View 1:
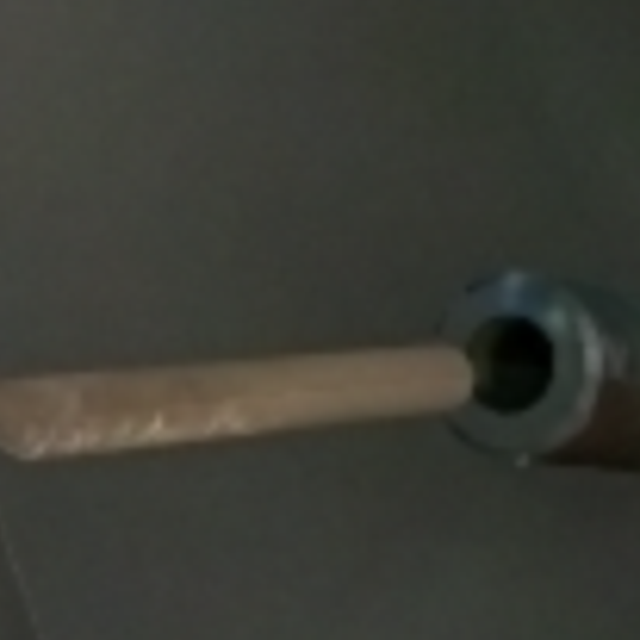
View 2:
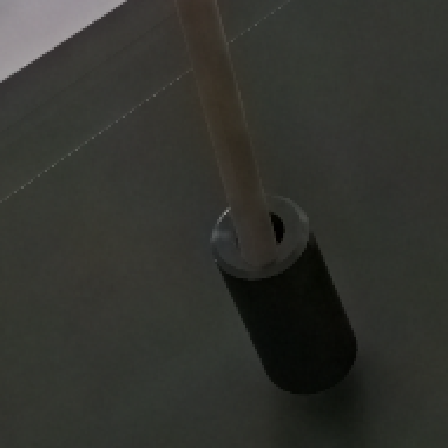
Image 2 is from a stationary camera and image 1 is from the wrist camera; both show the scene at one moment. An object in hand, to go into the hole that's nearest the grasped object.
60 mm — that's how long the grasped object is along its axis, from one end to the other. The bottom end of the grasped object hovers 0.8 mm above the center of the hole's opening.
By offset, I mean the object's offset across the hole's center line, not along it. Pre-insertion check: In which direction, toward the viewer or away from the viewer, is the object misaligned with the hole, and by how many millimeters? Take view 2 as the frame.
Toward the viewer, 2.1 mm

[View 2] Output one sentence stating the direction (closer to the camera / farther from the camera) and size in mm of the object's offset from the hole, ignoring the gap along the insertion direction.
The object is 2.1 mm closer to the camera.

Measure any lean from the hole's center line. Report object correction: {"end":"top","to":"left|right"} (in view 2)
{"end":"top","to":"left"}

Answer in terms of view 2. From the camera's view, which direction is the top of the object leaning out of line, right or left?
Right
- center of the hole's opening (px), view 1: (509, 364)
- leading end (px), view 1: (445, 377)
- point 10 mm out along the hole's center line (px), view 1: (387, 345)
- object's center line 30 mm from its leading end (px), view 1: (20, 421)
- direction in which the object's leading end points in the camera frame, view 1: [0.45, 0.08, 0.89]
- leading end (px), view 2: (260, 252)
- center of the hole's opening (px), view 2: (258, 233)
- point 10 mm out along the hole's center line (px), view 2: (219, 143)
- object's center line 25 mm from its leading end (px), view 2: (198, 9)
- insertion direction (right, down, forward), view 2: [0.25, 0.55, 0.80]
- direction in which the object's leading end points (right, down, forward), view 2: [0.16, 0.56, 0.81]
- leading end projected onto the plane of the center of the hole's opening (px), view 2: (263, 259)
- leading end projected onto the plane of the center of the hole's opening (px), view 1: (454, 378)
